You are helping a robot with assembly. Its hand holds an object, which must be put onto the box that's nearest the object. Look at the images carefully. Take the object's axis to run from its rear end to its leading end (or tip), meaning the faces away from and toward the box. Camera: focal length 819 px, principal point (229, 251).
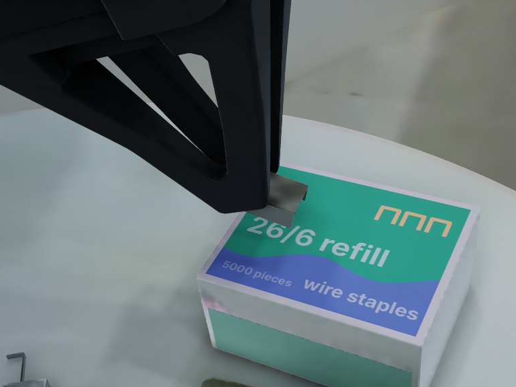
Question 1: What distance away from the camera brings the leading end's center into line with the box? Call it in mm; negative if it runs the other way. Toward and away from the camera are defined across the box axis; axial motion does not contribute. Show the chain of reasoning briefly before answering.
Leading end at (247, 195), box at (339, 241)
Gap along the axis ≈ 15.6 mm
Pushed straight on, it lands at (254, 234)
Its miss has a component of 15.9 px away from the camera
Scale that way ≈ 2.48 px/mm
Offset = 15.9 / 2.48 = 6.4 mm
So: -6.4
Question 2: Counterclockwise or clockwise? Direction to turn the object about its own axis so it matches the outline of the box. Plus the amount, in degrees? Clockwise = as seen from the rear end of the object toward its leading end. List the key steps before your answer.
Across its leading end, its midline runs from (198, 177) to (298, 213)
Matched to the box, that would run from (200, 174) to (296, 216)
So it's rolled about 5° counterclockwise
So: 5 deg clockwise
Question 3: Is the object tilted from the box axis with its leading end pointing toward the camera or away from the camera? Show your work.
If it were straight, the object would be seen about 48° from end-on
It's seen about 45° from end-on
Its rear end leans 48 - 45 = 3° toward the camera, so its leading end points away from the camera
So: away
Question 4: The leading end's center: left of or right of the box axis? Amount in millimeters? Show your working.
Leading end at (247, 195), box at (339, 241)
Gap along the axis ≈ 15.6 mm
Pushed straight on, it lands at (254, 234)
Its miss has a component of 83.8 px left
Scale that way ≈ 3.48 px/mm
Offset = 83.8 / 3.48 = 24.1 mm
So: 24.1 mm left
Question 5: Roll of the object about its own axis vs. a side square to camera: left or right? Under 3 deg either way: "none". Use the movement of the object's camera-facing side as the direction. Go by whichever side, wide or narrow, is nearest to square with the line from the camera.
left
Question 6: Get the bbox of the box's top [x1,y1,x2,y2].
[193, 159, 481, 346]
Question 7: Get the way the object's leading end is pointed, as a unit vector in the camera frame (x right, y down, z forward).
[-0.11, 0.65, 0.76]
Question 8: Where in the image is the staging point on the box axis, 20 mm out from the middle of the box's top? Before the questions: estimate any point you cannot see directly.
(336, 189)
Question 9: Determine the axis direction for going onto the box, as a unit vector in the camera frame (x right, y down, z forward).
[0.13, 0.68, 0.72]
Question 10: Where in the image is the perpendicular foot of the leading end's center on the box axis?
(336, 201)
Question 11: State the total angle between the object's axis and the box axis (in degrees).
14
